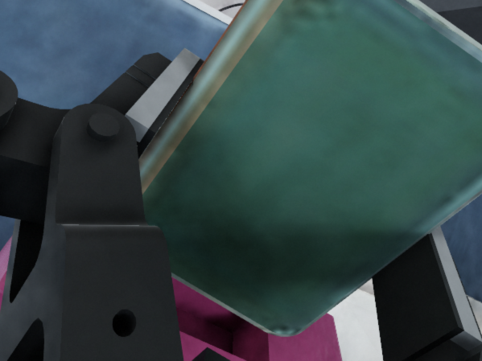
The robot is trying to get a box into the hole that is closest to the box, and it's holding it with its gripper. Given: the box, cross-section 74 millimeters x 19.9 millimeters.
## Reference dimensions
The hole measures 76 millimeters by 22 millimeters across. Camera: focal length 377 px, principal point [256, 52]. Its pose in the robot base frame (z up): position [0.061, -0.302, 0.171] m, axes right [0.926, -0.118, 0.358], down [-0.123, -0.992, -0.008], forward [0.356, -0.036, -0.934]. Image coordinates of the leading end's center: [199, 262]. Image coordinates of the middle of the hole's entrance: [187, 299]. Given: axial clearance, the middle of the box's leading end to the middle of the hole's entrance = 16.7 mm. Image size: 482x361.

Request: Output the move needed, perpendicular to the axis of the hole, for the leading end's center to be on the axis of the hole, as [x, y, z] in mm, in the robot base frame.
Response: [4.9, -5.4, 1.1]
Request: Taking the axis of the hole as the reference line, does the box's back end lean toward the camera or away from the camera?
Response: Toward
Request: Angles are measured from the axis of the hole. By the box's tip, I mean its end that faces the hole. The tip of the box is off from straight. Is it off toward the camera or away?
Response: away
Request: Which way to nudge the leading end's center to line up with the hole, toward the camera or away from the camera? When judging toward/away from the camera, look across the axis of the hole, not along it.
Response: Away
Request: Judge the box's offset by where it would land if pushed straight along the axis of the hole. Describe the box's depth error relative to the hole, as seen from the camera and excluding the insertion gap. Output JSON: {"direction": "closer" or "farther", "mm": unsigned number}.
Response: {"direction": "closer", "mm": 3.4}
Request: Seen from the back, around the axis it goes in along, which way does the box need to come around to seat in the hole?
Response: Counterclockwise
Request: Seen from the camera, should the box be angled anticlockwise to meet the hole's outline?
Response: Yes
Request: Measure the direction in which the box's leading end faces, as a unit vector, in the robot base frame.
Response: [-0.46, -0.69, -0.56]
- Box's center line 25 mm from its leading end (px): [238, 220]
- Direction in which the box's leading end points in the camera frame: [-0.55, 0.74, 0.39]
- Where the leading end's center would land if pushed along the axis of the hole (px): [171, 287]
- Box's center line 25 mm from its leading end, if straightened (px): [246, 220]
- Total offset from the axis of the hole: 7.3 mm
